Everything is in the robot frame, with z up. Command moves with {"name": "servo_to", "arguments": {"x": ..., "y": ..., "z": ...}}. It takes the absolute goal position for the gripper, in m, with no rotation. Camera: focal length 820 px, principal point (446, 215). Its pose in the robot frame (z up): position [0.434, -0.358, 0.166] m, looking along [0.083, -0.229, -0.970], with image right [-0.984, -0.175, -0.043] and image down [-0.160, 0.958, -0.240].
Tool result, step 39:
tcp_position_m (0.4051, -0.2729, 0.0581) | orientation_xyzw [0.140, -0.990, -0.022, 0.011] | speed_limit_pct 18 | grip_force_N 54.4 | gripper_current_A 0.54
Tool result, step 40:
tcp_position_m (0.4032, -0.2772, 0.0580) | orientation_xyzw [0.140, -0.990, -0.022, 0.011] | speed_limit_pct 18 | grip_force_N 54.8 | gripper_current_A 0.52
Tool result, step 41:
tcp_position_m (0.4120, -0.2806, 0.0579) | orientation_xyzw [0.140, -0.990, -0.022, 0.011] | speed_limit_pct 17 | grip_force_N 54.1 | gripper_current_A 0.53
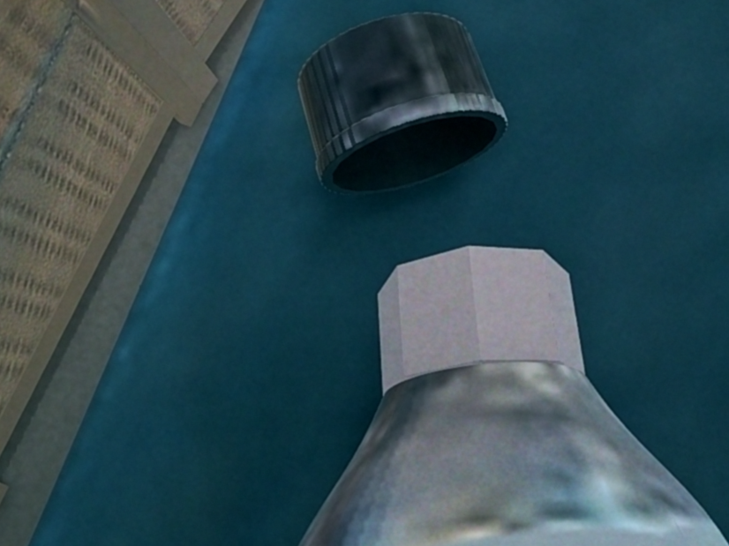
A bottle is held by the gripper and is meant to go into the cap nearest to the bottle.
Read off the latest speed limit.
17%

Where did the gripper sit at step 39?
(0.4051, -0.2729, 0.0581)

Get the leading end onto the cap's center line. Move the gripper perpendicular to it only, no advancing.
{"name": "servo_to", "arguments": {"x": 0.4135, "y": -0.2798, "z": 0.0439}}
